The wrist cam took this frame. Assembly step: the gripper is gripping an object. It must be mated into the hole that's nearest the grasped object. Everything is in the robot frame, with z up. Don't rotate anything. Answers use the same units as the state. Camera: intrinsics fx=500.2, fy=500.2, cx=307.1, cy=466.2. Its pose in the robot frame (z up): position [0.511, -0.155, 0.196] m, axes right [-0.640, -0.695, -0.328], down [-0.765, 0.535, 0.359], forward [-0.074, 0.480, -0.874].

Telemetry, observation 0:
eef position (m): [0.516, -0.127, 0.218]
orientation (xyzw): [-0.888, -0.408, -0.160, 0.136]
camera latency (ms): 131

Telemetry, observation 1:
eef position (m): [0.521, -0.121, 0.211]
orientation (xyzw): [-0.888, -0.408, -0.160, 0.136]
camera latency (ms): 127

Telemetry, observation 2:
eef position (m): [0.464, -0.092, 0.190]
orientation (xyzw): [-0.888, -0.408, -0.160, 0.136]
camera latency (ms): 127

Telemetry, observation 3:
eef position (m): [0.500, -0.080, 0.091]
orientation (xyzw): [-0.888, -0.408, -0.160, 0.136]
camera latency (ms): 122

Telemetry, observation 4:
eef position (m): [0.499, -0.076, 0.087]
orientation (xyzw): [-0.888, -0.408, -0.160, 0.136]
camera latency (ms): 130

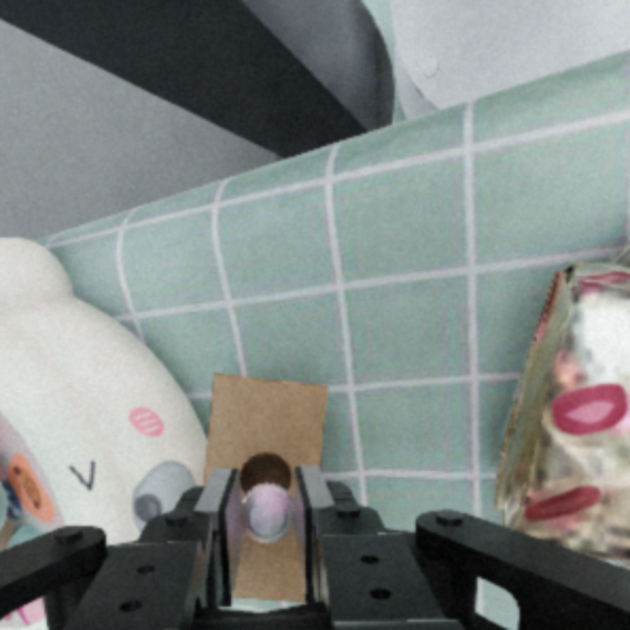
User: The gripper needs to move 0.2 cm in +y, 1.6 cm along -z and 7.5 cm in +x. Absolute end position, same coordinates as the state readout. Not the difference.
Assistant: [0.574, -0.074, 0.071]

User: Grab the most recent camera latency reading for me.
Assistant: 130 ms

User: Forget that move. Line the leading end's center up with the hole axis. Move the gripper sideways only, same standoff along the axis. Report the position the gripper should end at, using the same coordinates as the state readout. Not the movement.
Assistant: [0.505, -0.080, 0.085]

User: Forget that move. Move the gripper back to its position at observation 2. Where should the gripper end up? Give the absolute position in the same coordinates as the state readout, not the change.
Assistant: [0.464, -0.092, 0.190]
